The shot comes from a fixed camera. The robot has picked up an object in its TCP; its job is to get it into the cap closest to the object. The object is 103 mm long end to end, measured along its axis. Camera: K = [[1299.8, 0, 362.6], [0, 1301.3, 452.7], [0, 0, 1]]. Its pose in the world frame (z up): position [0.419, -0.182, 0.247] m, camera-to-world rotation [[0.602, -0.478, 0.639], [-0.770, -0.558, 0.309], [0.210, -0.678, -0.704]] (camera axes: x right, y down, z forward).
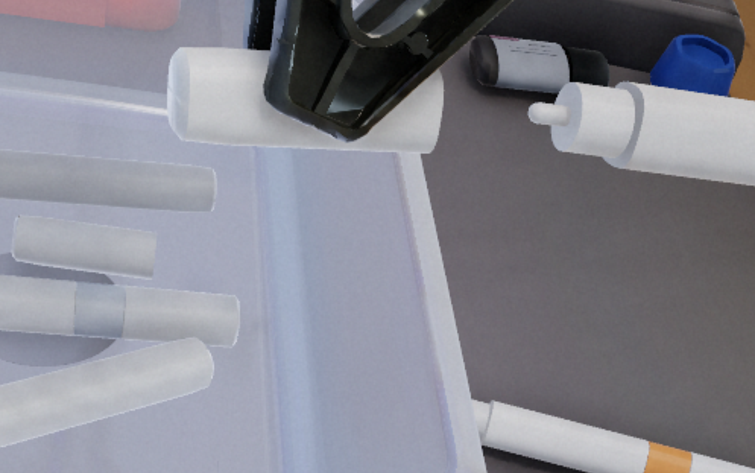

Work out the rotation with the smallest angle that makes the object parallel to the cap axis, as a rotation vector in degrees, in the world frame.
[-2, -2, 3]
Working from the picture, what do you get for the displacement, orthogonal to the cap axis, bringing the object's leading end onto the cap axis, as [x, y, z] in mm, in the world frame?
[0.0, 0.0, -0.2]
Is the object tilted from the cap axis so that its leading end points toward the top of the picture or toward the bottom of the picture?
up
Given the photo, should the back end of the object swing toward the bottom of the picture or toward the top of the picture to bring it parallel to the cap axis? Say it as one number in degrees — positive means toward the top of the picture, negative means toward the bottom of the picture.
4
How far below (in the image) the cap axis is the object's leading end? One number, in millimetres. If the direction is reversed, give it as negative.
-0.2
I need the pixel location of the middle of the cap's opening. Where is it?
x=426, y=107
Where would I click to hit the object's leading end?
x=529, y=111
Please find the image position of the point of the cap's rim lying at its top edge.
x=428, y=67
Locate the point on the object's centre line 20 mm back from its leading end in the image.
x=645, y=128
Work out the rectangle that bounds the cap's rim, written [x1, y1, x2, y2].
[413, 68, 440, 145]
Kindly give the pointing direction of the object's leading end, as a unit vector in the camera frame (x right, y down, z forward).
[-0.95, -0.05, -0.32]
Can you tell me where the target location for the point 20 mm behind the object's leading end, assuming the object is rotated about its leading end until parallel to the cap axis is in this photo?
x=645, y=118
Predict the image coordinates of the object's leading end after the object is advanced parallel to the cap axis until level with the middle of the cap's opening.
x=426, y=105
